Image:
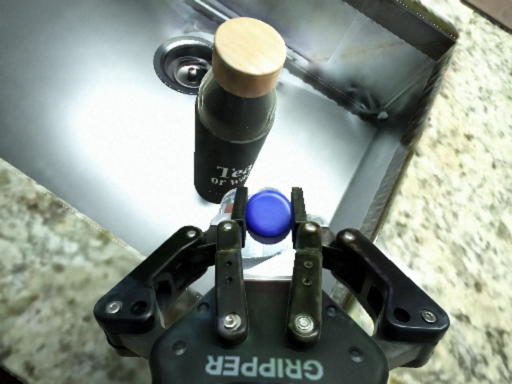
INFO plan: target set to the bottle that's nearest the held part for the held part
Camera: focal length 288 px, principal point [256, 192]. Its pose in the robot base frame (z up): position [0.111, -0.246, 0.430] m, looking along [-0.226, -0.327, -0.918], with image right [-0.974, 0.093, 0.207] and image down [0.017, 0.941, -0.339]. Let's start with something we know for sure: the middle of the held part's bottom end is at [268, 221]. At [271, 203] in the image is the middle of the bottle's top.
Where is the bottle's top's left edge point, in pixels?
[253, 201]

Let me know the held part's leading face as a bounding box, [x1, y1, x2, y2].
[245, 199, 292, 244]

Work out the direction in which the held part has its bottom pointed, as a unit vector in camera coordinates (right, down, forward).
[0.04, 0.36, 0.93]

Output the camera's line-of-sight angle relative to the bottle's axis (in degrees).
23°

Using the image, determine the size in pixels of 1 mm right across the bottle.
1.4

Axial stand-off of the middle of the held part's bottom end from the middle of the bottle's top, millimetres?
6 mm

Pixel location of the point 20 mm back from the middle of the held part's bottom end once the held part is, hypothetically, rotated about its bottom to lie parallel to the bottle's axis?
[276, 213]

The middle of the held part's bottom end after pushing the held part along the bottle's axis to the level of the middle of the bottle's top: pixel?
[266, 223]

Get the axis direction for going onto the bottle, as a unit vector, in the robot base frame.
[0.00, 0.00, -1.00]

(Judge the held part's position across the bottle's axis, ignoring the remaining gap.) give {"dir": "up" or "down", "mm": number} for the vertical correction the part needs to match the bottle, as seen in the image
{"dir": "up", "mm": 15}

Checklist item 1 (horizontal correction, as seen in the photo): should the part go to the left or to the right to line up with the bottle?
Right

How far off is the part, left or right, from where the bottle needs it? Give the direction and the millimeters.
3 mm left

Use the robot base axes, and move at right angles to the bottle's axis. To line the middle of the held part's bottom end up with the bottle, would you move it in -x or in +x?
-x

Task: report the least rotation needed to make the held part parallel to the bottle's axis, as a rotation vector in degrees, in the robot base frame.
[-2, -14, 0]

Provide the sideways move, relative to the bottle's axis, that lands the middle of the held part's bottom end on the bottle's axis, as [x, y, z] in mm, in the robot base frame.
[-4.9, -14.9, 0.0]
